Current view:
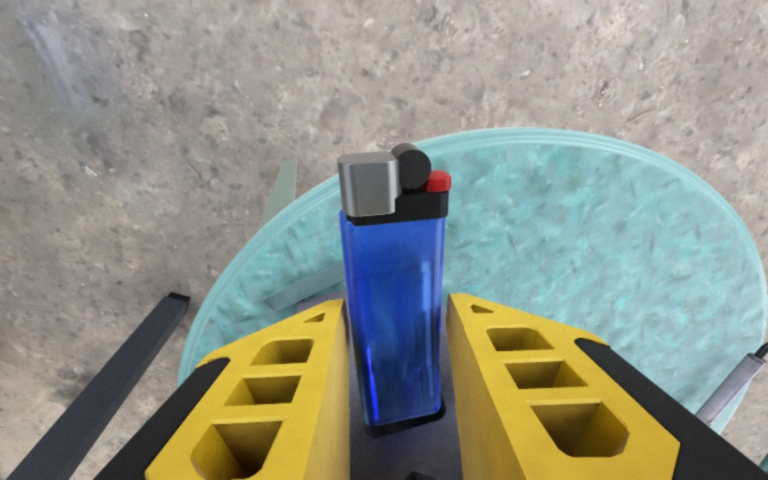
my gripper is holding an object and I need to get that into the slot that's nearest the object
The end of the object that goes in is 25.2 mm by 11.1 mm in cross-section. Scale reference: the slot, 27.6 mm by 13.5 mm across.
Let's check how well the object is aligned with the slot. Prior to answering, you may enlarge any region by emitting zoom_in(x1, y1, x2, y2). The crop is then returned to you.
zoom_in(130, 100, 510, 480)
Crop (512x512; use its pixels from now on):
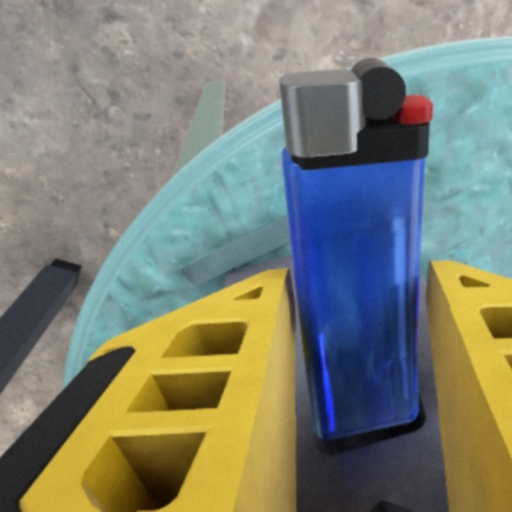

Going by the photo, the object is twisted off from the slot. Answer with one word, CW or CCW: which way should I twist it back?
CW

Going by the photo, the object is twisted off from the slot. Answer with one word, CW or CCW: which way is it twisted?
CCW

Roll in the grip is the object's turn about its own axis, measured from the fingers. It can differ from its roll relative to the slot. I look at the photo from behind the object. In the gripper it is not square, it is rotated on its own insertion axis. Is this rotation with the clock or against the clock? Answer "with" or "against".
against

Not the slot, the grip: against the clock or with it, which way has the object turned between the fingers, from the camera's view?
against

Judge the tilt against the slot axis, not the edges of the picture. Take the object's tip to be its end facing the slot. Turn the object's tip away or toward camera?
toward

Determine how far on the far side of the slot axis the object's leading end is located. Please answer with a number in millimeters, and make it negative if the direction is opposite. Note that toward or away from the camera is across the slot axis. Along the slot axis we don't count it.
-1.9

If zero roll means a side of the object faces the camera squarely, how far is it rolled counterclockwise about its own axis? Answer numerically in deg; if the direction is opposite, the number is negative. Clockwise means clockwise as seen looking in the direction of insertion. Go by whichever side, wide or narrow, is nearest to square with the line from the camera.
10

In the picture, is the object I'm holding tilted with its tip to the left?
Yes

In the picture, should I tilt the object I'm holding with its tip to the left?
No
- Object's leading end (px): [364, 413]
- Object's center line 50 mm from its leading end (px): [359, 231]
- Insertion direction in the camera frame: [0.26, 0.87, 0.42]
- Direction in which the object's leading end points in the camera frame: [0.04, 0.90, 0.44]
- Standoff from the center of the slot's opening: 5.0 mm
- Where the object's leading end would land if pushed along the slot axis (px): [369, 427]
